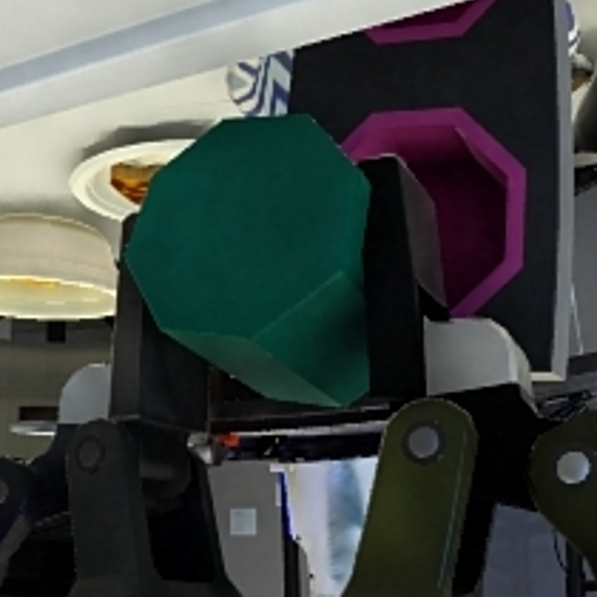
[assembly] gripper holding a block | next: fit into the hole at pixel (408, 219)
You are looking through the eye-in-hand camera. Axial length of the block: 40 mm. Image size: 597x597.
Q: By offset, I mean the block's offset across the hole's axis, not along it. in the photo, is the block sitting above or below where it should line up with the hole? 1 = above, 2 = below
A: 2
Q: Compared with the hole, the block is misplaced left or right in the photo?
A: Left
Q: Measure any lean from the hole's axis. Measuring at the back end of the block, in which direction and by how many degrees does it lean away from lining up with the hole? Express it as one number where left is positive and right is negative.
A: -2°
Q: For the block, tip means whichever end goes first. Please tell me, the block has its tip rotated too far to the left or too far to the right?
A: Too far to the left.
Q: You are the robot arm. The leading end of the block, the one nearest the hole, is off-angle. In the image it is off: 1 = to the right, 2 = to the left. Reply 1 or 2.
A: 2
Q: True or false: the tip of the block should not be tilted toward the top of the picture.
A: False
